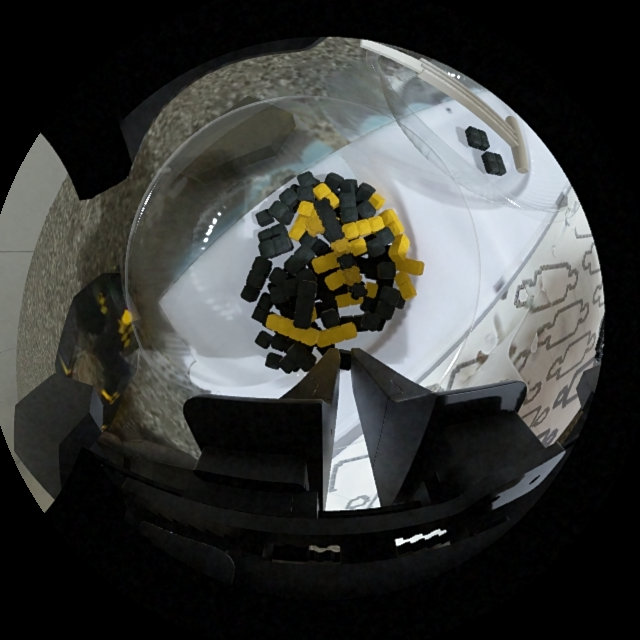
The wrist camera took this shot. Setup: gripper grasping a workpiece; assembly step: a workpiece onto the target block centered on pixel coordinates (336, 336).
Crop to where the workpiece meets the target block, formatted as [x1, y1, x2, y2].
[280, 310, 380, 410]
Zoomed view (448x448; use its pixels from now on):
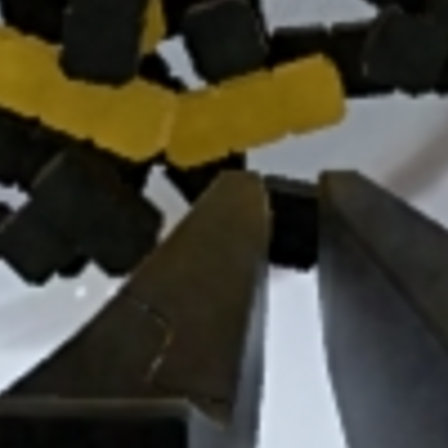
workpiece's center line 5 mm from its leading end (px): (288, 227)
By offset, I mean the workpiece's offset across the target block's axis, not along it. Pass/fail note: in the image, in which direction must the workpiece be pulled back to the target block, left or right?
Left
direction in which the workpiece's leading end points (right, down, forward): [0.01, -0.14, 0.99]
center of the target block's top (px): (253, 117)
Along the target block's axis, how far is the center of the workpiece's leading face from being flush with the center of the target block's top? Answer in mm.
Unclear from nearly end-on: probably 0 to 6 mm. A side view would help.
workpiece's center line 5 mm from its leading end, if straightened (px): (286, 228)
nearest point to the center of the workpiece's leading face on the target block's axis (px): (253, 124)
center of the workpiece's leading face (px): (284, 213)
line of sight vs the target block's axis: 13°
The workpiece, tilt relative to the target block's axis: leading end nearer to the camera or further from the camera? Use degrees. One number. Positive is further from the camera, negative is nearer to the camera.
1
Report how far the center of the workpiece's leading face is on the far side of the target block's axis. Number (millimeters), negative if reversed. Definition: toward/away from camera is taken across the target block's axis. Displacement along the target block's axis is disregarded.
10.5
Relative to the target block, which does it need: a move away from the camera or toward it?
toward
